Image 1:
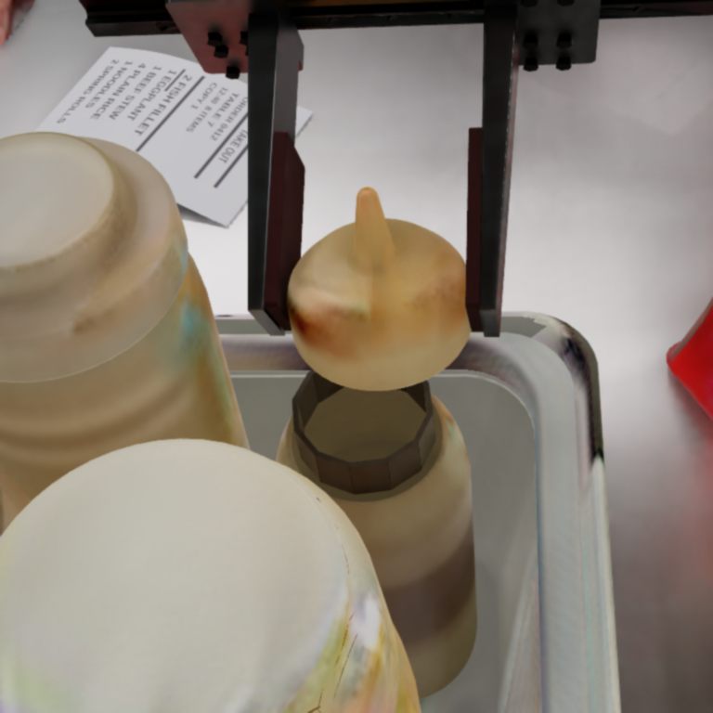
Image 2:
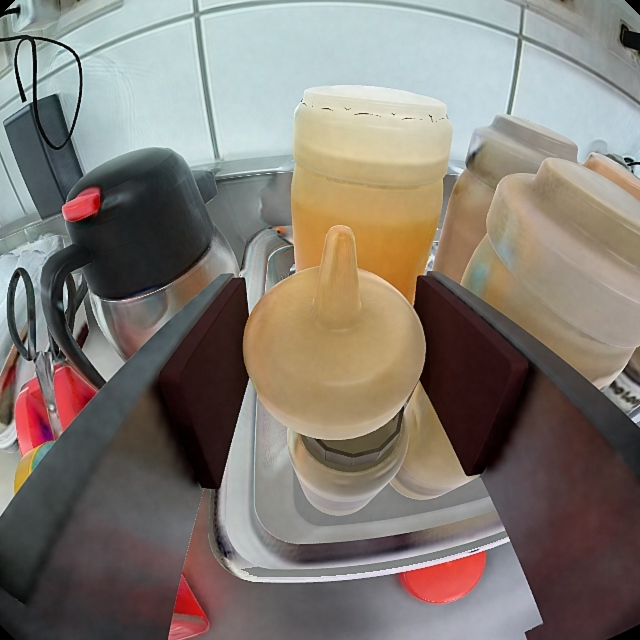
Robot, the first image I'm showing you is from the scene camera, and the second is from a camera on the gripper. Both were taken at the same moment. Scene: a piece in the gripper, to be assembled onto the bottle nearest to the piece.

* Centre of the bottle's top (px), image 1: [361, 406]
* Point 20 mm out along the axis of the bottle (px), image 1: [354, 359]
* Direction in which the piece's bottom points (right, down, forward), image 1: [0.10, 0.66, 0.74]
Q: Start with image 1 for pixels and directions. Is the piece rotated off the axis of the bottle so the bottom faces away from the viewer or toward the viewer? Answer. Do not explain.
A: Toward
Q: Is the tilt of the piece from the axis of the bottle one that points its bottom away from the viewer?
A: No
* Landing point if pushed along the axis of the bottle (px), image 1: [391, 402]
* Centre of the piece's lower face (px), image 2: [333, 361]
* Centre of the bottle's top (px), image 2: [353, 407]
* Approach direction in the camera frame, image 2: [0.02, 0.66, 0.75]
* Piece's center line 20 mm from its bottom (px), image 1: [375, 263]
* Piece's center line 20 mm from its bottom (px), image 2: [336, 314]
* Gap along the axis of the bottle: 32 mm
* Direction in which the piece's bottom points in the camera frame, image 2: [0.01, 0.60, 0.80]
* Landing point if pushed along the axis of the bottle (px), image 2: [331, 412]
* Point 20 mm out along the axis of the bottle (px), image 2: [358, 379]
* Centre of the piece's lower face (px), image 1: [382, 324]
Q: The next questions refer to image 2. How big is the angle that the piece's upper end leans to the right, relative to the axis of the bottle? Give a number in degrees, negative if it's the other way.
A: +1
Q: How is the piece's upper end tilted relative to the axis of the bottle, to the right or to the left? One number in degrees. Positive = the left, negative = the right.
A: -1
